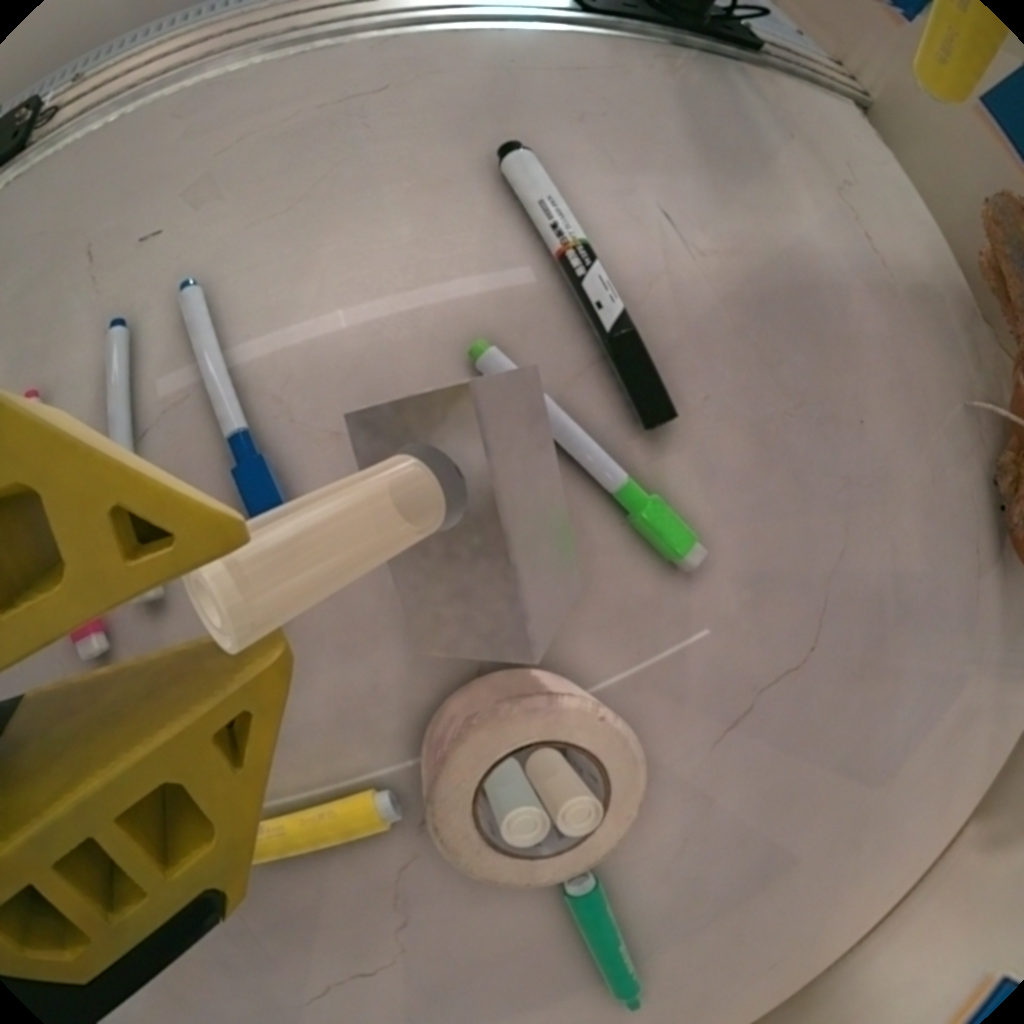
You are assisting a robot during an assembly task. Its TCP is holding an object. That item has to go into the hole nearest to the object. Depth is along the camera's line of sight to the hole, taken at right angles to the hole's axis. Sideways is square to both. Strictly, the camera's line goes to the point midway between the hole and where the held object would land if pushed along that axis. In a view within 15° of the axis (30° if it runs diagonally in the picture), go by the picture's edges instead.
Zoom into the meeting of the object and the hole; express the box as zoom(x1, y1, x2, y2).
zoom(140, 330, 580, 770)
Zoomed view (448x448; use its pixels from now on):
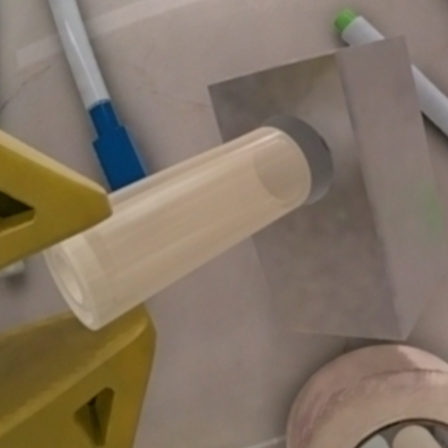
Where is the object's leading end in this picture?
x=277, y=168
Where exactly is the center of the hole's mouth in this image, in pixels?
x=290, y=161
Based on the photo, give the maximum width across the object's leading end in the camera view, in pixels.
87 px
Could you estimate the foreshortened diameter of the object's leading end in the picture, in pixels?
56 px
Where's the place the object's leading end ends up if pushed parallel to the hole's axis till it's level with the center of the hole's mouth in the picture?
x=290, y=161
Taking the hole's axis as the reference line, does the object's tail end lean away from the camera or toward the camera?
away
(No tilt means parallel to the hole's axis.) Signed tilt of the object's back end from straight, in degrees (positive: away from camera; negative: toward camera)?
+9°
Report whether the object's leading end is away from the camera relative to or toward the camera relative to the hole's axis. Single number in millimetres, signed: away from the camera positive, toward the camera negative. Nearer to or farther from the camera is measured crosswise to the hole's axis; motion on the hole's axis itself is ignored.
0
